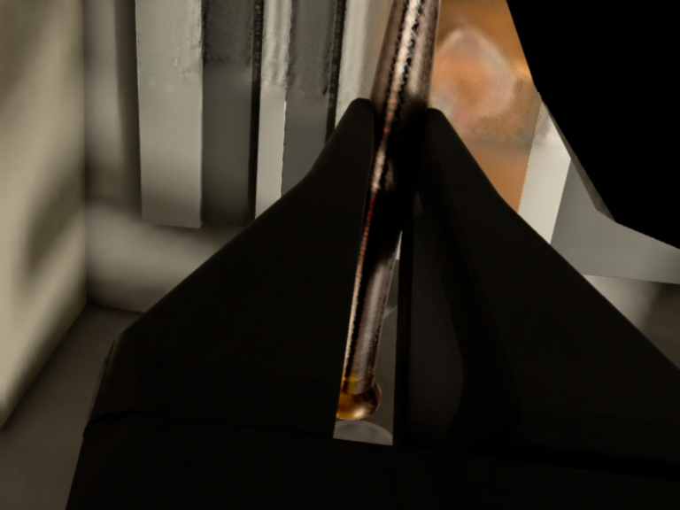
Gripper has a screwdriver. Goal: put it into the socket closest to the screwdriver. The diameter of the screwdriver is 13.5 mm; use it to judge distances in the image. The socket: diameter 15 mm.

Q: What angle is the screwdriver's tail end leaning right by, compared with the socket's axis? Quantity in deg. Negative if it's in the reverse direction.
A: 0
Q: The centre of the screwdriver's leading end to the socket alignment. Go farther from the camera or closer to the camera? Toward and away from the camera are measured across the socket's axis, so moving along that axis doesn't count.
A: Farther
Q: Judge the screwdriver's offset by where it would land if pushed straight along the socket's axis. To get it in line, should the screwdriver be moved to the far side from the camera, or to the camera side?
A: To the far side from the camera, 4.8 mm.
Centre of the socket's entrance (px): (359, 447)
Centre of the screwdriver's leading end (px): (345, 402)
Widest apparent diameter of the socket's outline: 70 px
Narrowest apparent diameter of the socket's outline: 47 px
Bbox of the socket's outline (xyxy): [324, 424, 393, 473]
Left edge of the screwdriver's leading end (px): (312, 395)
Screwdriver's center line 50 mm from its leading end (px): (386, 171)
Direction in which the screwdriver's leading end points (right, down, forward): [-0.14, 0.87, 0.47]
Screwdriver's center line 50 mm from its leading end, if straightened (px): (386, 171)
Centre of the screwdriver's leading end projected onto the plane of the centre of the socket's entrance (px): (335, 459)
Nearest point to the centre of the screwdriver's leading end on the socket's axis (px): (369, 391)
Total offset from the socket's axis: 6.6 mm
